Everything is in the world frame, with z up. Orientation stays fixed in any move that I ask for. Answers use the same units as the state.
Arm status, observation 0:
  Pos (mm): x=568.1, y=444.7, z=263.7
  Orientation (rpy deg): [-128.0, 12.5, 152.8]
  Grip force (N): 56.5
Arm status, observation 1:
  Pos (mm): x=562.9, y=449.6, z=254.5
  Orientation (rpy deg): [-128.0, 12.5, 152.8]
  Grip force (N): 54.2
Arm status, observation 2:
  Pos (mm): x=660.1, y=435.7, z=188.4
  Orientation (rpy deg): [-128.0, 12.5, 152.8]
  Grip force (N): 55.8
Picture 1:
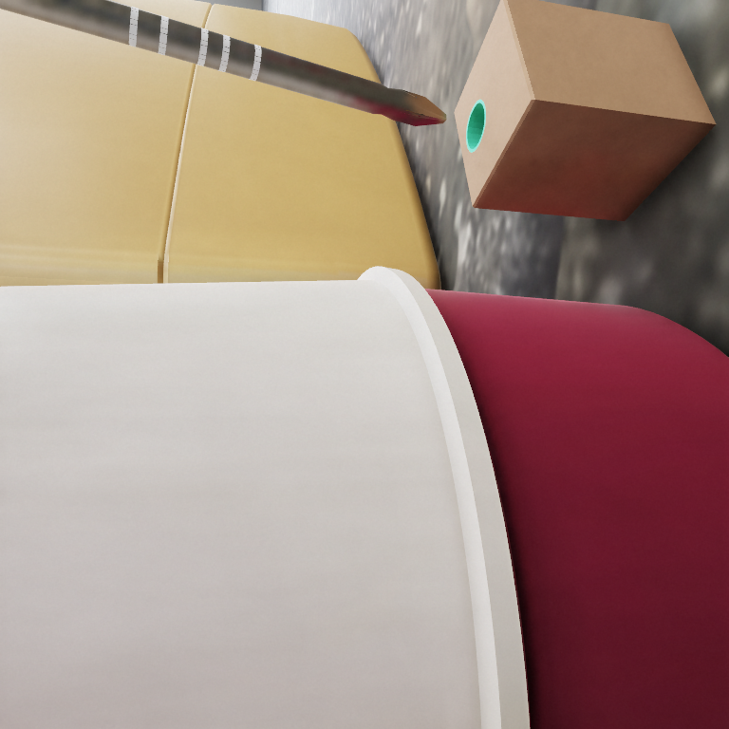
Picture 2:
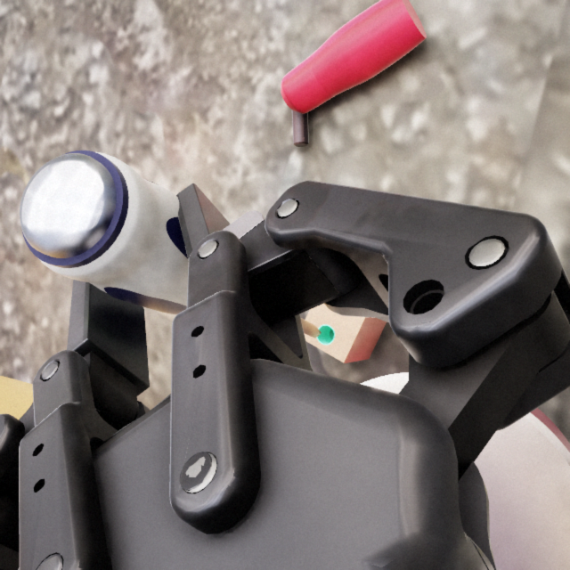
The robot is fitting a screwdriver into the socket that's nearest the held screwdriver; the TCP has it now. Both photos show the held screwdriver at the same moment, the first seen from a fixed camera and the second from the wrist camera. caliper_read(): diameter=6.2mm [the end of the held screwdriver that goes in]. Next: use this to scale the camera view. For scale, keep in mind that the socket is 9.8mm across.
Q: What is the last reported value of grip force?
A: 55.8 N
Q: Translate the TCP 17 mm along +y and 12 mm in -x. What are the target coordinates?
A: x=648.1, y=452.7, z=188.4
